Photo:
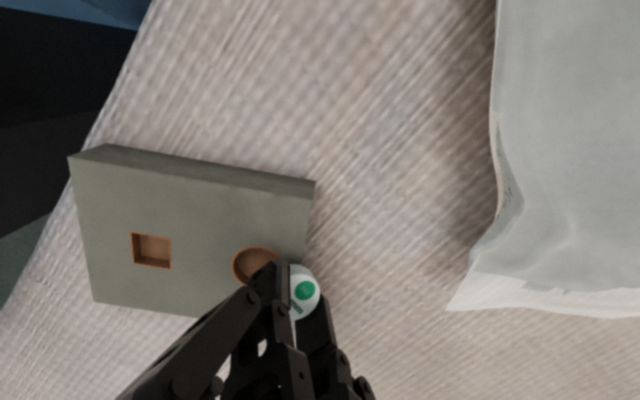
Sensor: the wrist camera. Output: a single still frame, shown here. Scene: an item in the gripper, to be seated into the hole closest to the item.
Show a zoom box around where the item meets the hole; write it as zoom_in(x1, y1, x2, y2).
zoom_in(220, 180, 390, 350)
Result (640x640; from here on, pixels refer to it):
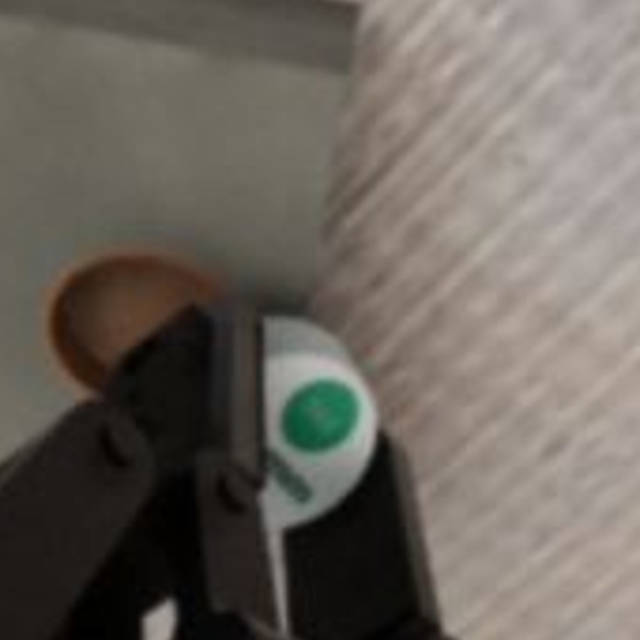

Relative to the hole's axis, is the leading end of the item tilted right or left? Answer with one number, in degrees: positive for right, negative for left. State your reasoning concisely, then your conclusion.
Leading end at (264, 402)
10 mm back along its center line: (278, 436)
If it were straight, that would be at (256, 446)
The difference has a component of 19.0 px right
At about 6.46 px/mm, that's 19.0 / 6.46 = 2.9 mm
Its back end leans asin(2.9 / 10) = 17° that way, so its leading end points left
So: -17

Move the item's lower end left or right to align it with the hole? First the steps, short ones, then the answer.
Leading end at (264, 402), hole at (145, 335)
Gap along the axis ≈ 6.9 mm
Pushed straight in, it lands at (269, 374)
Its miss has a component of 130.2 px right
Scale that way ≈ 6.0 px/mm
Offset = 130.2 / 6.0 = 21.7 mm
So: left

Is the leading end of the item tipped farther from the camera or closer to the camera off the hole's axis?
farther

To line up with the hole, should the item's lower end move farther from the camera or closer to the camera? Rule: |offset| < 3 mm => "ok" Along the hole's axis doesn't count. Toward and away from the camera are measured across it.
ok
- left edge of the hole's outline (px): (50, 312)
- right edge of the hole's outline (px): (238, 358)
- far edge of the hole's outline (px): (128, 407)
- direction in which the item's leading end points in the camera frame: [-0.32, -0.25, 0.92]
